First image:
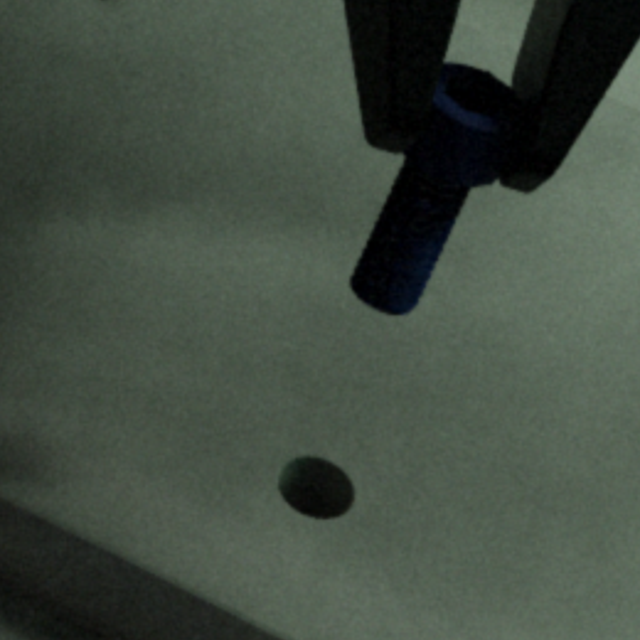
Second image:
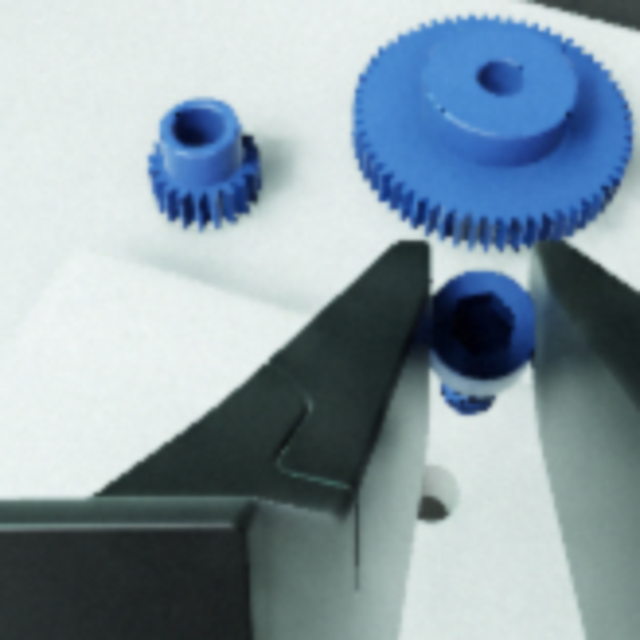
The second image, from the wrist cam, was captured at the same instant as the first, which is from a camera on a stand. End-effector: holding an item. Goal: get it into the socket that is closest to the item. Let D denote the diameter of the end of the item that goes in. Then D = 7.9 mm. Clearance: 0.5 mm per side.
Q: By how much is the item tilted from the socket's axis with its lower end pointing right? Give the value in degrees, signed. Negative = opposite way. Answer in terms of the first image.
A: -1
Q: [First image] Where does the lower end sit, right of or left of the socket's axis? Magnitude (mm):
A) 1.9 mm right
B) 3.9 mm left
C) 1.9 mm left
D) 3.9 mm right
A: C
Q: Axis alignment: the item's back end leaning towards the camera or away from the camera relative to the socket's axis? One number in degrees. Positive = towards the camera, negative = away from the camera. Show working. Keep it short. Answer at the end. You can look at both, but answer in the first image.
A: If it were straight, the item would be seen about 45° from end-on
It's seen about 58° from end-on
Its back end leans 58 - 45 = 13° away from the camera, so its lower end points towards the camera
=> -13
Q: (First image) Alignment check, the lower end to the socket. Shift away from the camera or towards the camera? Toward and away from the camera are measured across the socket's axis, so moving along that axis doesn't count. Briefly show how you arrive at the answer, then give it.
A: The first image: lower end at (382, 294), socket at (315, 487)
The second image: lower end at (469, 384), socket at (431, 492)
Let g be the gap along the axis, d the offset away from the first image's camera, and s the offset to the right in the first image
s ≈ -1.9 mm
In the first image it looks 22.4 mm out along the axis: 0.68 g + 0.73 d = 22.4
In the second image it looks 13.9 mm out along the axis: 0.35 g - 0.94 d + 0.01 s = 13.9
Solving: g = 34.9 mm, d = -1.8 mm
=> away
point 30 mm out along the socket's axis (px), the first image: (390, 318)
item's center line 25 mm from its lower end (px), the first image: (464, 116)
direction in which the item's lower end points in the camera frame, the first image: [-0.34, 0.76, 0.56]
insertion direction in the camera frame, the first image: [-0.27, 0.63, 0.72]
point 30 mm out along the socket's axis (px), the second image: (449, 411)
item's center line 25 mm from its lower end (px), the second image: (481, 330)
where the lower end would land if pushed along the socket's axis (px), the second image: (445, 482)
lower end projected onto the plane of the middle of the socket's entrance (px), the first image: (295, 492)
